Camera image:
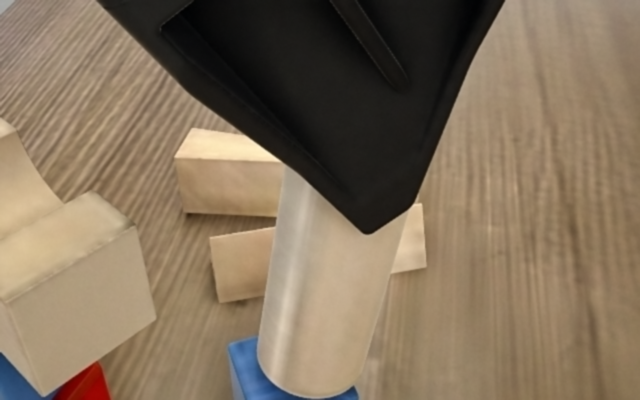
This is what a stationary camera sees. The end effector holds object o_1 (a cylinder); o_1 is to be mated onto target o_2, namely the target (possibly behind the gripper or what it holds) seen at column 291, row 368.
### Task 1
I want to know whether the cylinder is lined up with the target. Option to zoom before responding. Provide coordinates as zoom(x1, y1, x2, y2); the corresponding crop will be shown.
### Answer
zoom(120, 60, 460, 400)
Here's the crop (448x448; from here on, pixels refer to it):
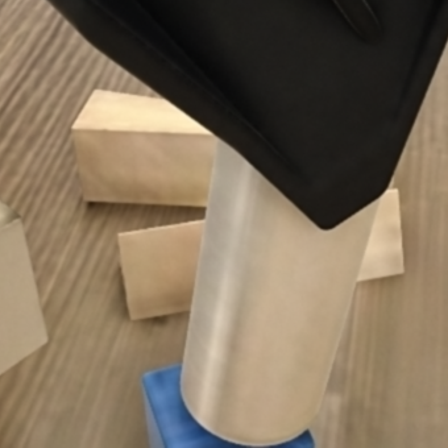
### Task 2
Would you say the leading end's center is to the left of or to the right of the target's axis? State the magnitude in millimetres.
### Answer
Right, 5 mm
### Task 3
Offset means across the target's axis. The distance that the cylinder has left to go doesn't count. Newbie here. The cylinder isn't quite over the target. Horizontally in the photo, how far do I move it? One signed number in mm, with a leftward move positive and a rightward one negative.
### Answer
+5 mm
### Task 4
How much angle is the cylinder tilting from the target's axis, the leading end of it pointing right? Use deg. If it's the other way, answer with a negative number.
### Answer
-9
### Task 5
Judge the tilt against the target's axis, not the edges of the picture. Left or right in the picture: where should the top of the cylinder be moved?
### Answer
Left
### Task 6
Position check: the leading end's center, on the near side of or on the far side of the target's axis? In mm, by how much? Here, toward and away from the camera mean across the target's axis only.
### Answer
Far side, 1 mm
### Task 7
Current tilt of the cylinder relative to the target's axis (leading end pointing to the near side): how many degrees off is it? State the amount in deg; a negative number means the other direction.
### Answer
2
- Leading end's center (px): (251, 387)
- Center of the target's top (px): (225, 406)
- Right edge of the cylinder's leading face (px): (320, 392)
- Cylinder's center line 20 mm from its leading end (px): (266, 320)
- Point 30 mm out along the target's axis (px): (222, 307)
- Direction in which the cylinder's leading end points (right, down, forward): [-0.15, 0.78, 0.61]
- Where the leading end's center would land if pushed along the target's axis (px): (251, 400)
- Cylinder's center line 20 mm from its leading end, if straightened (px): (250, 322)
